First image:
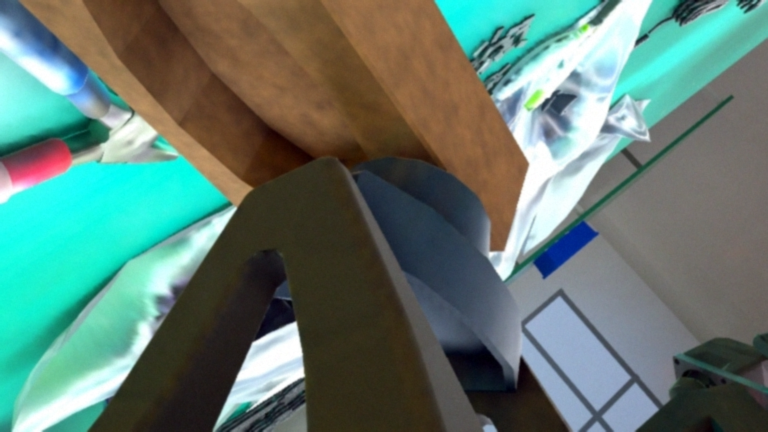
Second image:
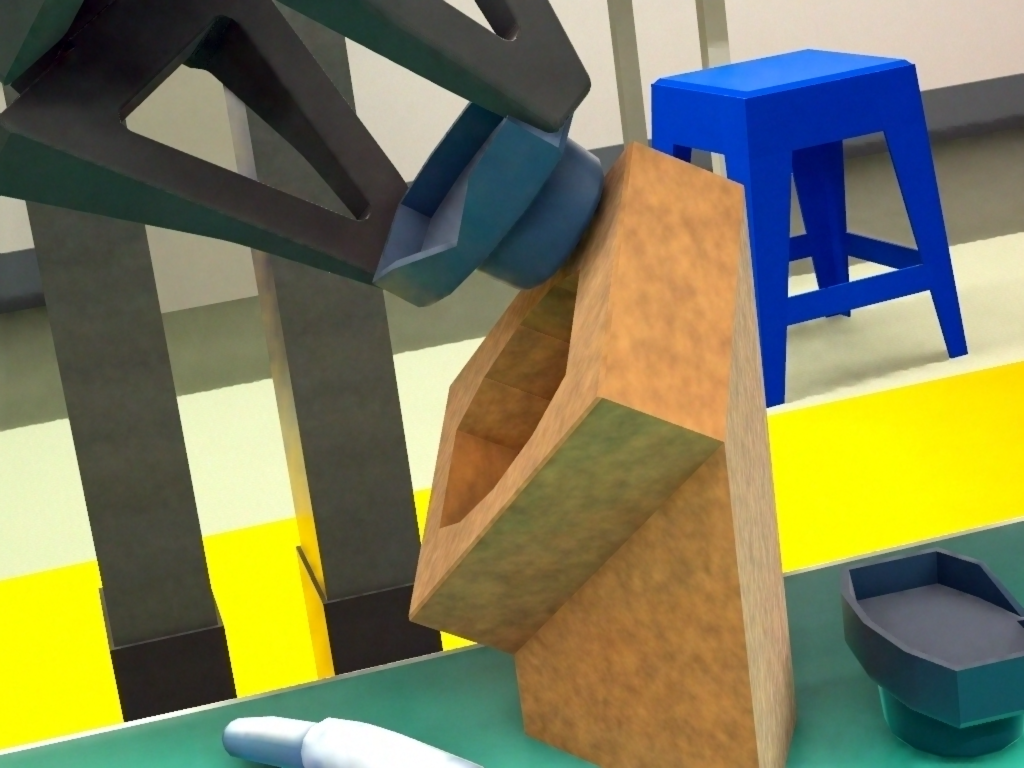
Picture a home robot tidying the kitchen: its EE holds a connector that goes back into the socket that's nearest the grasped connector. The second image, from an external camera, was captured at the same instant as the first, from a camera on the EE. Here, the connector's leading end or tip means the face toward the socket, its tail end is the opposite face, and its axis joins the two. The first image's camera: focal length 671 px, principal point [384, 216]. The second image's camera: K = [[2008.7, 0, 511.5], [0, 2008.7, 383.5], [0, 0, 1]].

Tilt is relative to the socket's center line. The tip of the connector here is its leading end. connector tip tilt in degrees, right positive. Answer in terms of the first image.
-7
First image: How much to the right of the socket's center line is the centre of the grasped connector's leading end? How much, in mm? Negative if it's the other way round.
32.7
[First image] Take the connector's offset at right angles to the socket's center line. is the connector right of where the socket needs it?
yes
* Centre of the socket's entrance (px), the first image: [243, 109]
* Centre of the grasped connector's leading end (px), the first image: [417, 202]
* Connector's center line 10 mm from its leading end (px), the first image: [405, 254]
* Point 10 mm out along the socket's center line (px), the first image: [216, 154]
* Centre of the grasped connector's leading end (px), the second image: [566, 228]
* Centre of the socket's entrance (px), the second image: [506, 404]
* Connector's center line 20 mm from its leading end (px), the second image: [466, 175]
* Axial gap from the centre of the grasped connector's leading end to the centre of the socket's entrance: 2.4 mm
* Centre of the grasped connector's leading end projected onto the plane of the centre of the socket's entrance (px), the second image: [578, 233]
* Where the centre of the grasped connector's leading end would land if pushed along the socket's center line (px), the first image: [421, 191]
